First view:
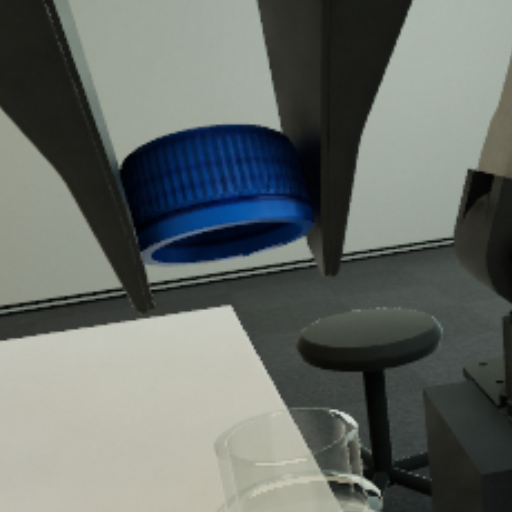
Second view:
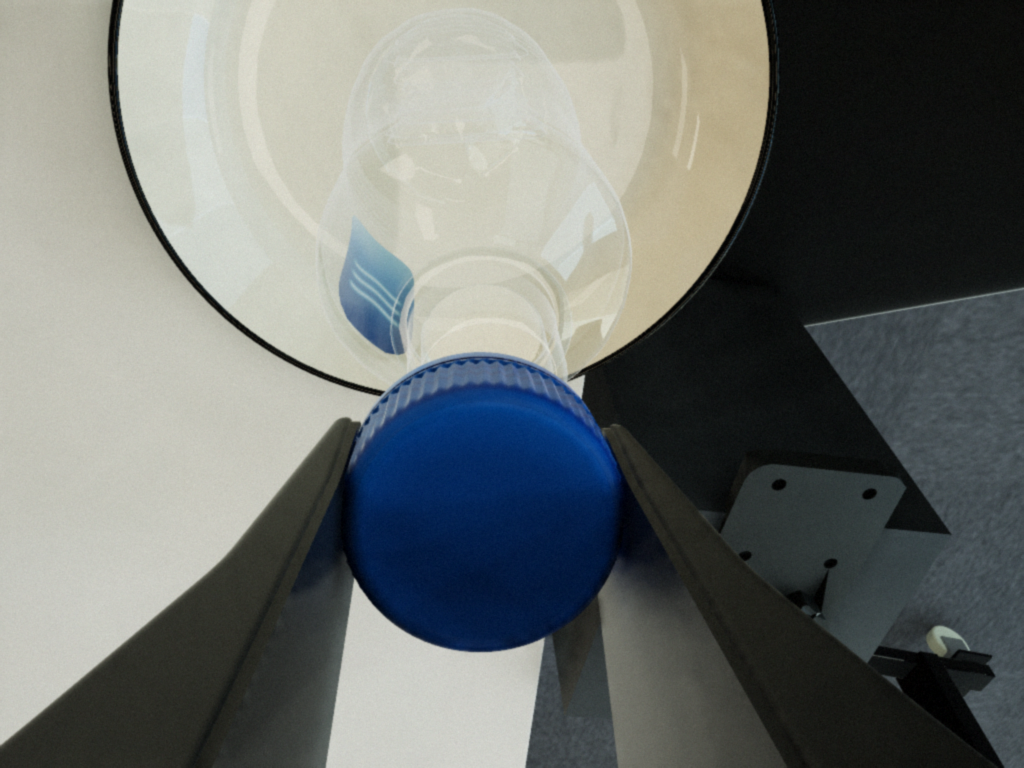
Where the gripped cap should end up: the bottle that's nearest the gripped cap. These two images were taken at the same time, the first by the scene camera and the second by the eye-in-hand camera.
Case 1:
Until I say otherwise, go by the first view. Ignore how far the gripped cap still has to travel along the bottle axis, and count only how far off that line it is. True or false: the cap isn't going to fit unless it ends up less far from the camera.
True
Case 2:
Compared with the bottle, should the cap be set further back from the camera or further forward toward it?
Further forward
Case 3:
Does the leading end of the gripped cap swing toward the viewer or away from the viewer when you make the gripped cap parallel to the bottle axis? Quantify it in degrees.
away, 20 degrees
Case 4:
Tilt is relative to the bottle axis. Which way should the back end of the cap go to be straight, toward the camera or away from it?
Toward the camera, by 20°.
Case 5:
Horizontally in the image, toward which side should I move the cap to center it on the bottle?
The right.
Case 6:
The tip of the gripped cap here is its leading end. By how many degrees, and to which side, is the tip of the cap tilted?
4° to the right
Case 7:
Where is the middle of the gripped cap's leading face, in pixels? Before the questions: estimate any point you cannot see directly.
(228, 243)
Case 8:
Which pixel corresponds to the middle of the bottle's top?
(286, 433)
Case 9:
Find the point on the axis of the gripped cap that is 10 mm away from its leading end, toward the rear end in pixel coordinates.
(215, 189)
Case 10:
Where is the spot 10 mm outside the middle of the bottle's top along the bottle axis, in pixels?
(278, 383)
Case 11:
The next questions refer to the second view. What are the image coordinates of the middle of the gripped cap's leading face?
(479, 476)
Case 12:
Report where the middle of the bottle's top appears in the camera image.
(487, 382)
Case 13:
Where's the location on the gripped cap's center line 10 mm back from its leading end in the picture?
(482, 506)
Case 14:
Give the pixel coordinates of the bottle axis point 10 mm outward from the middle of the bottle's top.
(491, 418)
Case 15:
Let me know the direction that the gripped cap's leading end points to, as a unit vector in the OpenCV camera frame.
[-0.07, -0.24, 0.97]
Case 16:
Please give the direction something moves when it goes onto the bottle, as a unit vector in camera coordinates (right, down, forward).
[-0.09, -0.57, 0.82]
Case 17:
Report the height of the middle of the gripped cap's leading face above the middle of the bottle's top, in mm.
34.9 mm
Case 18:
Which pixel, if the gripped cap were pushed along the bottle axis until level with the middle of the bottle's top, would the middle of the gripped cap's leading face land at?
(467, 332)
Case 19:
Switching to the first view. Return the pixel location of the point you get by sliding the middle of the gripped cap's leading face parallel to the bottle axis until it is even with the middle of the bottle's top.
(258, 419)
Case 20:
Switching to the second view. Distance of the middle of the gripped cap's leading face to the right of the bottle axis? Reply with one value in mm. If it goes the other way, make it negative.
-2.5
